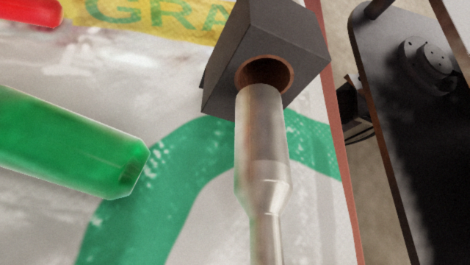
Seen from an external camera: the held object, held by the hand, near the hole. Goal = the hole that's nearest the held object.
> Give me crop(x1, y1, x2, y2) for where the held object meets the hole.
crop(110, 25, 350, 265)
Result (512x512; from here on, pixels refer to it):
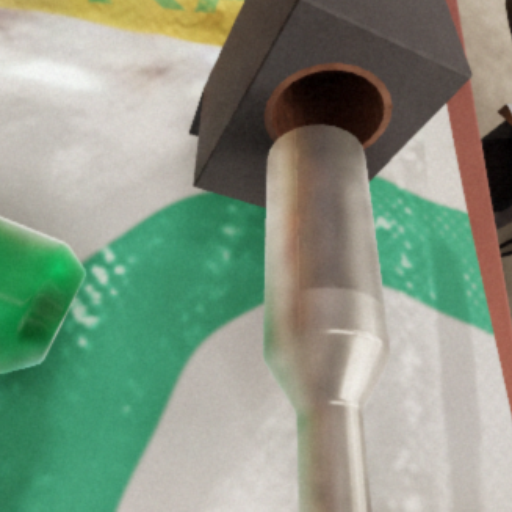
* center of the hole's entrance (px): [327, 117]
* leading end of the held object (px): [315, 159]
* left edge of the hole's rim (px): [271, 123]
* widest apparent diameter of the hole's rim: 114 px
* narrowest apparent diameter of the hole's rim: 85 px
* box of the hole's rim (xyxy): [271, 69, 384, 156]
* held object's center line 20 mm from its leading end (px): [321, 255]
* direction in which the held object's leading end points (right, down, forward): [0.01, -0.80, 0.60]
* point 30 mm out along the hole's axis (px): [340, 257]
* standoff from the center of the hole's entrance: 9.0 mm
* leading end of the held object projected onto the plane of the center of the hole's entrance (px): [313, 123]
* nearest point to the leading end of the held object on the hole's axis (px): [330, 153]
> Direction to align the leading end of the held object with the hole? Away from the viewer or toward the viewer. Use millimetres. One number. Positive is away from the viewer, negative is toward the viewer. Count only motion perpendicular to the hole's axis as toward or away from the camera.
-1.2
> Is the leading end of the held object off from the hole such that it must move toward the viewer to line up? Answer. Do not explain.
yes
